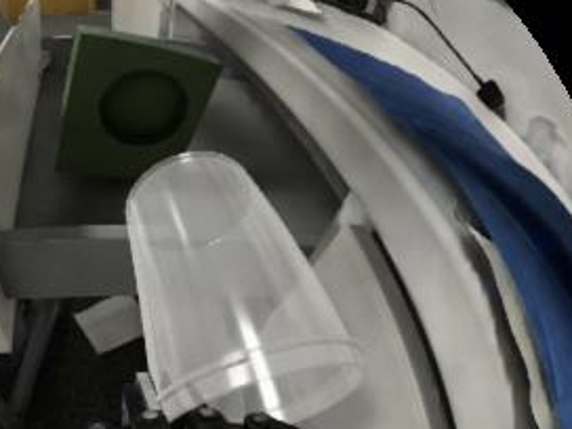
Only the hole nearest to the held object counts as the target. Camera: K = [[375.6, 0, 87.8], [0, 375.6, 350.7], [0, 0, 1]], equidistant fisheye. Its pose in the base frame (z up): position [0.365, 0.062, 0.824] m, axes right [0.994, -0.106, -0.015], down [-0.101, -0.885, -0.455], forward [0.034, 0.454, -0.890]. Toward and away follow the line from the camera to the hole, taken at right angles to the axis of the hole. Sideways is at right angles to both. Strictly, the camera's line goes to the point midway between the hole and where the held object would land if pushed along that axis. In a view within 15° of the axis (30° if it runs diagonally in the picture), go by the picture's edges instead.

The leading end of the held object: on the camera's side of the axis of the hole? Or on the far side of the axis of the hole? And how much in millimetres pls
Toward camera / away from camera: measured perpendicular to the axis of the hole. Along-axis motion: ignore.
Hard to tell from this view: somewhere between 25.0 mm to the camera's side and 15.0 mm to the camera's side. I'd look again from closer, or from another side.
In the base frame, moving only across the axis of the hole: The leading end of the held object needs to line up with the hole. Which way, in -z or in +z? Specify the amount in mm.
Unclear from this view: probably between 18.0 mm -z and 8.0 mm -z. A closer look or another angle would help.
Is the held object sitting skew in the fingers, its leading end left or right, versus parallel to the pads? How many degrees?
5° left
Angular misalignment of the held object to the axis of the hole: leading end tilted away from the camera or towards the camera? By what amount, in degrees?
0°
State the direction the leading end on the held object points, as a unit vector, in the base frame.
[0.00, 1.00, -0.01]
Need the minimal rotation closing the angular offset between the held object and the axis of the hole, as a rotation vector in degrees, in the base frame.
[0, 0, 0]
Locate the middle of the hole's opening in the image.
[144, 109]
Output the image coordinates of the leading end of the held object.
[190, 204]
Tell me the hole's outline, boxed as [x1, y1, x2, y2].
[98, 68, 187, 145]
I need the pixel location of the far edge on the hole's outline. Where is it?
[160, 141]
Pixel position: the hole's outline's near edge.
[125, 73]
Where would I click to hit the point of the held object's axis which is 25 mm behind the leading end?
[202, 233]
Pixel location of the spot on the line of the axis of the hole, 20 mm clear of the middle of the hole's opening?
[149, 118]
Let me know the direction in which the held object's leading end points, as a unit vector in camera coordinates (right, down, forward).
[-0.11, -0.88, 0.46]
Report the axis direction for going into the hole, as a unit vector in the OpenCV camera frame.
[-0.11, -0.88, 0.45]
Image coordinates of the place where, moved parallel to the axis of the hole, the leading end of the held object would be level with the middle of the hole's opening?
[137, 94]
